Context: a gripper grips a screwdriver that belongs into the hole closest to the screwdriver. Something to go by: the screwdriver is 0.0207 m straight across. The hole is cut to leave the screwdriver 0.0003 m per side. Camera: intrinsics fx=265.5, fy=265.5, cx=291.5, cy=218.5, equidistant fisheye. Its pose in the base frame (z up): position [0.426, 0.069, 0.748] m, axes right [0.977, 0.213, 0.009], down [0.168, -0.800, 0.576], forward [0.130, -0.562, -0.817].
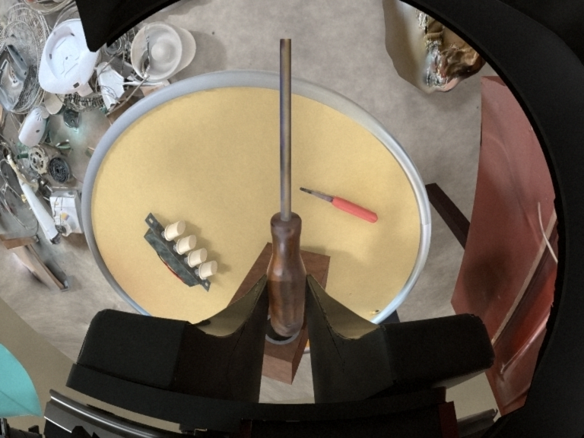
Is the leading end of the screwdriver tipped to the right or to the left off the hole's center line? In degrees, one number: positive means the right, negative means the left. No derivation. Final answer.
0

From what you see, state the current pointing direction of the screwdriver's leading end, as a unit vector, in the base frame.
[0.20, -0.98, 0.04]

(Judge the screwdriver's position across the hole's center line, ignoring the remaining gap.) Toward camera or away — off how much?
2.1 mm toward the camera.

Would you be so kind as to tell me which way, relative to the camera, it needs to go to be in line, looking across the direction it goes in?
Away from the camera

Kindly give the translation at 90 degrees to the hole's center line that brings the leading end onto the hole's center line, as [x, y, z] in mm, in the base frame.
[-4.5, -0.9, -2.0]

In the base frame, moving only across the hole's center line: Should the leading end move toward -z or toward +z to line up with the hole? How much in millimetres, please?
2.0 mm -z

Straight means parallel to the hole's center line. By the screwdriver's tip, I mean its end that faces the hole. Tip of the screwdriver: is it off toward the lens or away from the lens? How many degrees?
Toward the lens, 2°
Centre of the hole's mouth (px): [280, 327]
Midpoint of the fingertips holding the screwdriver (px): [286, 272]
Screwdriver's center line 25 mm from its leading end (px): [286, 303]
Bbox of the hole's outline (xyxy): [264, 314, 296, 341]
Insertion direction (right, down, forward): [-0.01, 0.82, 0.58]
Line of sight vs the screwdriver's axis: 34°
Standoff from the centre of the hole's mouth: 4.9 mm
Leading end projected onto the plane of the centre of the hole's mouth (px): [287, 330]
